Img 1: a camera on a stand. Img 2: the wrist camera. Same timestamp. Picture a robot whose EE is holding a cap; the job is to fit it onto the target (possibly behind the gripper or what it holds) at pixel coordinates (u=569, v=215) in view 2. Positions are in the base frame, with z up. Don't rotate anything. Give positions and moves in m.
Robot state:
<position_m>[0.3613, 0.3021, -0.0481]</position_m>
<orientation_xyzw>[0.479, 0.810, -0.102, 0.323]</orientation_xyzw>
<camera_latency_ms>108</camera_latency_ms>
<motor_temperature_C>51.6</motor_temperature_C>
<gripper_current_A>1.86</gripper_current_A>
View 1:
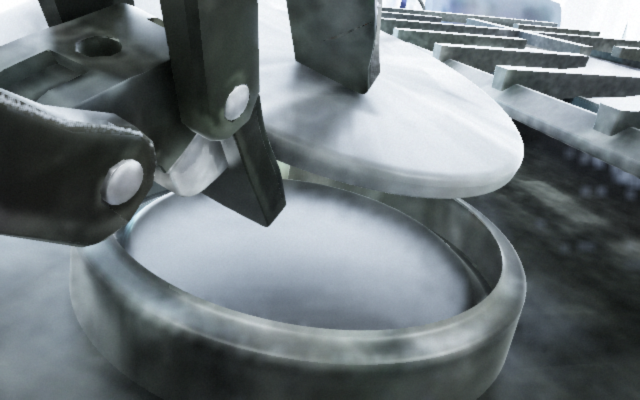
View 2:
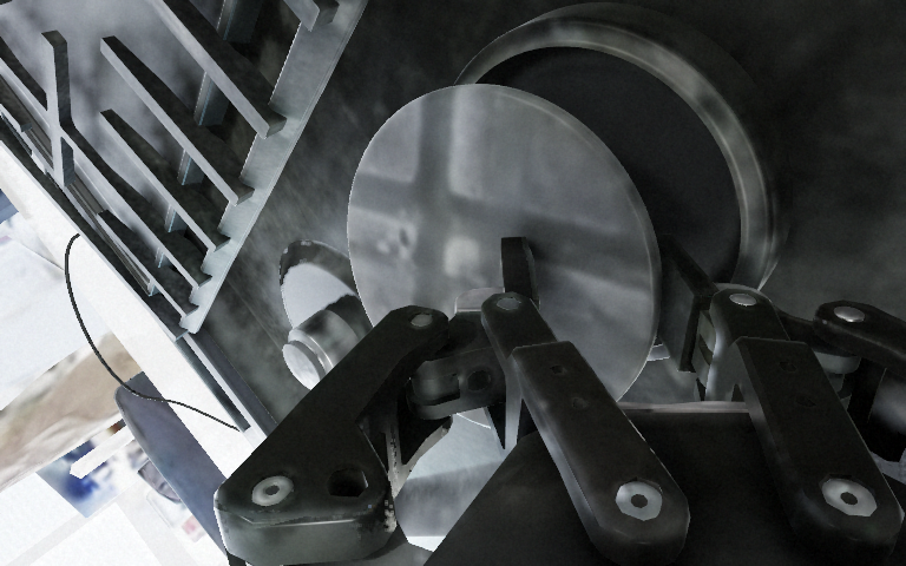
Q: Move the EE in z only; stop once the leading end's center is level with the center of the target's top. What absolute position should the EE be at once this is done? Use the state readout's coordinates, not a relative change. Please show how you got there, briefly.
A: Now at [0.3613, 0.3021, -0.0481]
Move by [0.0000, 0.0000, -0.0347]
x: 0.3613 + 0.0000 = 0.3613
y: 0.3021 + 0.0000 = 0.3021
z: -0.0481 - 0.0347 = -0.0828
Final answer: [0.3613, 0.3021, -0.0828]
